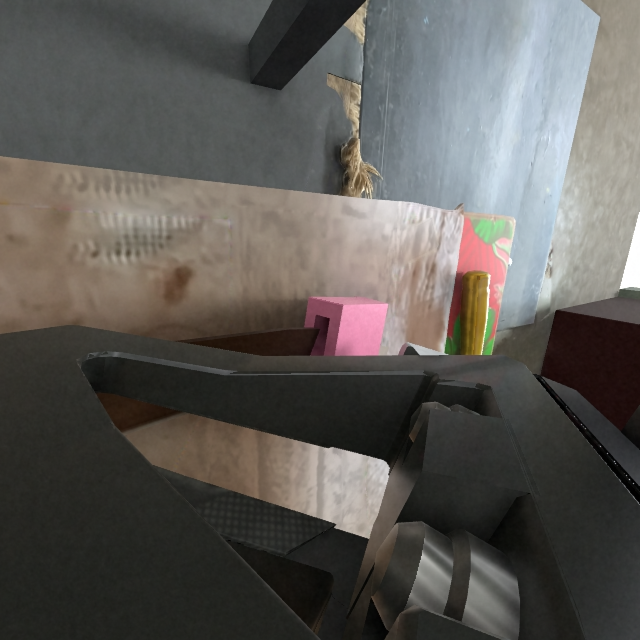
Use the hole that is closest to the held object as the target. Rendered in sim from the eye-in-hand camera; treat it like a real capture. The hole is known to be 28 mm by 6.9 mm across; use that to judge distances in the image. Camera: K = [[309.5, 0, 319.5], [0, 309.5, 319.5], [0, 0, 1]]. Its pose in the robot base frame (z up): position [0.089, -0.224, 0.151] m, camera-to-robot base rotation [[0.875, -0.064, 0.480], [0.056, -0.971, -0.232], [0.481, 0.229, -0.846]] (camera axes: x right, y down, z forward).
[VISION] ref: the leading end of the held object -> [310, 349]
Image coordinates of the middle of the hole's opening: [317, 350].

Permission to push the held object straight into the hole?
Not yet. Roll the held object 13 deg anticlockwise, as seen from its back end. Then guide it straight in.
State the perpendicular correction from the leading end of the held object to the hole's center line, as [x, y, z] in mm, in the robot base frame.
[0.7, -0.2, 1.6]
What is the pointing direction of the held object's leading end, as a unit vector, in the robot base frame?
[0.89, -0.11, -0.45]
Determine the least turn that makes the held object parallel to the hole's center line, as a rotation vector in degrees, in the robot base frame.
[0, -1, 0]
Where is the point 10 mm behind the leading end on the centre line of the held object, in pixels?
[295, 353]
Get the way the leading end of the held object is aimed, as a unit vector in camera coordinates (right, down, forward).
[0.55, -0.06, 0.83]
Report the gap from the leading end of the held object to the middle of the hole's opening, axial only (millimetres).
2.1
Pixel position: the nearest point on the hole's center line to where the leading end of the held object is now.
[314, 351]
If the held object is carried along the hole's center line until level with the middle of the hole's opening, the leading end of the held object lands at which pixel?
[313, 349]
